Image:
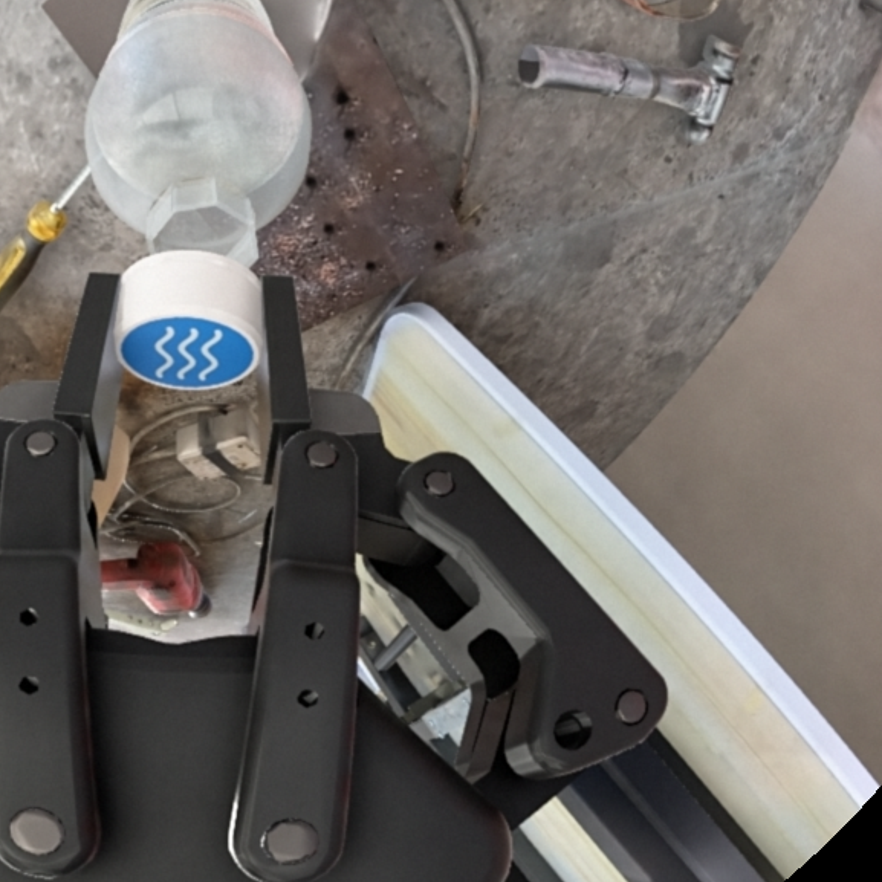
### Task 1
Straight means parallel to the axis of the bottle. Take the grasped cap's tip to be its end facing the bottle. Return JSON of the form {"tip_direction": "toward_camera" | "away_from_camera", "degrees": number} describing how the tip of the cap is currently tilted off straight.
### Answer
{"tip_direction": "toward_camera", "degrees": 11.3}

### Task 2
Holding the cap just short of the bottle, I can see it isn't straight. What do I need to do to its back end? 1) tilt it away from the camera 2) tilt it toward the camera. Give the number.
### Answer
2

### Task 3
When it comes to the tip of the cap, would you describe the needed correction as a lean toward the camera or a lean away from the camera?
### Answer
Away

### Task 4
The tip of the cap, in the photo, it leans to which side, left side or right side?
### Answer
right

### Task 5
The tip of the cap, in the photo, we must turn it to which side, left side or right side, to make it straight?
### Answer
left

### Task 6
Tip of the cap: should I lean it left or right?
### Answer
Left.

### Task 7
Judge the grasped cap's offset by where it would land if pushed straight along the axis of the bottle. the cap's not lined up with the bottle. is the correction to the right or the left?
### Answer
to the right

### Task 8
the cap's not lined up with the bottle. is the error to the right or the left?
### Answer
to the left

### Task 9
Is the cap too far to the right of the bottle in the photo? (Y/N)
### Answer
N

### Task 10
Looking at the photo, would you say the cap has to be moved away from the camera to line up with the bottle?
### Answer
No

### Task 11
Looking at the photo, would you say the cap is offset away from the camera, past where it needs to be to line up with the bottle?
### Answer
Yes
